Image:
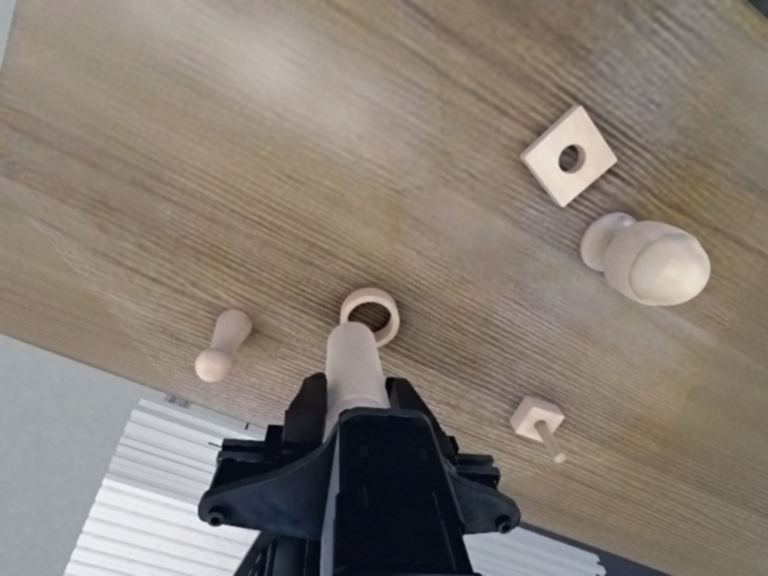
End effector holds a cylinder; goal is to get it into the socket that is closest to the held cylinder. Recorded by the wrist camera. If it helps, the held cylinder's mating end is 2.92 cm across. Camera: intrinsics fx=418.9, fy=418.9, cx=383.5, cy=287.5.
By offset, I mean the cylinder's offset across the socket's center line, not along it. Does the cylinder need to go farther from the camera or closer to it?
Farther from the camera, by 2.4 mm.

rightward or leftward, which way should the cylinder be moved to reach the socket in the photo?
rightward

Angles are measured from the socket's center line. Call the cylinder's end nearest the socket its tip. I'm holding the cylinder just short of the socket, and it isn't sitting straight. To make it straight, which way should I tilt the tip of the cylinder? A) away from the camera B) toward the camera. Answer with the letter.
B

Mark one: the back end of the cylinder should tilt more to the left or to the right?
left
